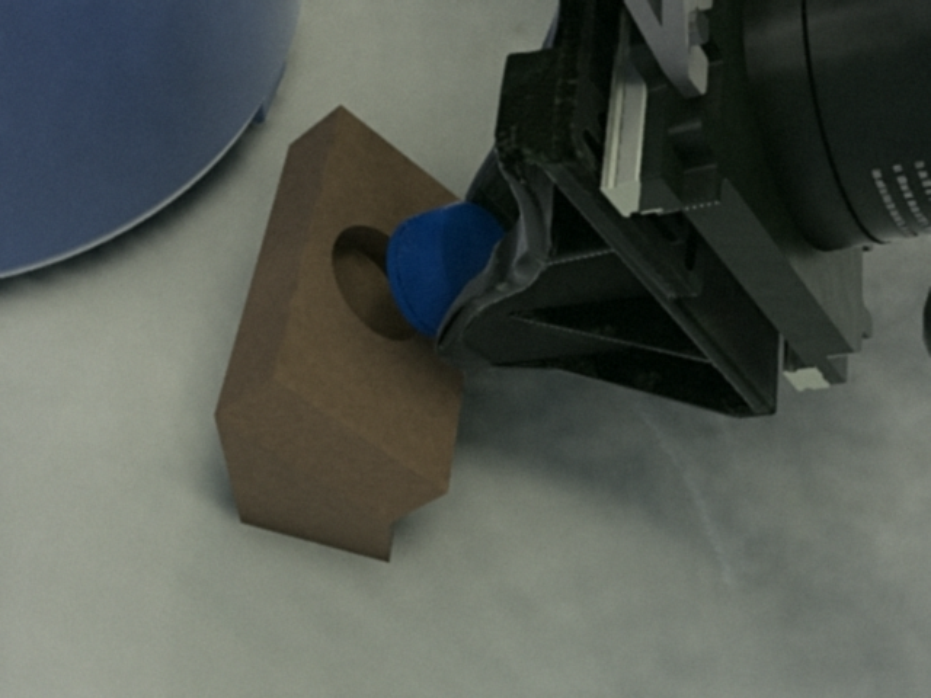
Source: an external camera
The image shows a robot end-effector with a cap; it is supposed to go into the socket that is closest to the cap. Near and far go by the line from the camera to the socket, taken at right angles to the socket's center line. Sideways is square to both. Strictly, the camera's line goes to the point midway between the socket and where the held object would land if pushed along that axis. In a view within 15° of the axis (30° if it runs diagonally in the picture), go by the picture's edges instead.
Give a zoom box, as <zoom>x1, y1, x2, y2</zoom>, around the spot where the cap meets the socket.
<zoom>220, 170, 480, 430</zoom>
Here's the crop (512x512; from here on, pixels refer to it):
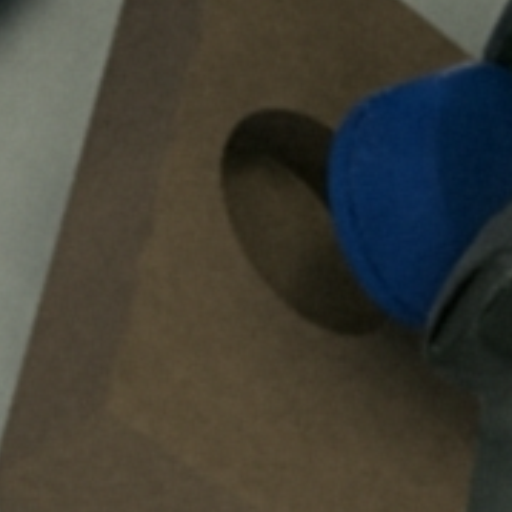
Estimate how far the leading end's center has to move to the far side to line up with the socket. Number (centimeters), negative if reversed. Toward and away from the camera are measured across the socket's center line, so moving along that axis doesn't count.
-0.49
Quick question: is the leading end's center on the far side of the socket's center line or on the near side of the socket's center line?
far side
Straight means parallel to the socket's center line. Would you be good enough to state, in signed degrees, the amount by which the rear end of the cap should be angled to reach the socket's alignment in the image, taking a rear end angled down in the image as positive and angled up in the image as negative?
-12°
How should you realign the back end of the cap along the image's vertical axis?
Tilt it up
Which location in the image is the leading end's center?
(412, 211)
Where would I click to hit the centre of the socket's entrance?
(318, 221)
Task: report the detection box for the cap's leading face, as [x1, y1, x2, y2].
[328, 92, 490, 330]
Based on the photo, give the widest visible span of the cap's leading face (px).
244 px
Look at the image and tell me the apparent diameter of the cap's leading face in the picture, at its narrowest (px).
151 px
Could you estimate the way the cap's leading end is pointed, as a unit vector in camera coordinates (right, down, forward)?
[-0.76, 0.20, 0.61]
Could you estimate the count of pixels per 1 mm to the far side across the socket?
5.1
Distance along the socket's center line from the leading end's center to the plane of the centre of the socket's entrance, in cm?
0.89 cm
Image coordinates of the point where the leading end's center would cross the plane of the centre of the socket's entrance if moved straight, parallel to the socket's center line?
(362, 243)
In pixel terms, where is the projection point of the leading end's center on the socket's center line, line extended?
(368, 187)
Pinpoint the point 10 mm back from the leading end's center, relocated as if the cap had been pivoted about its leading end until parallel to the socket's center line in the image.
(470, 173)
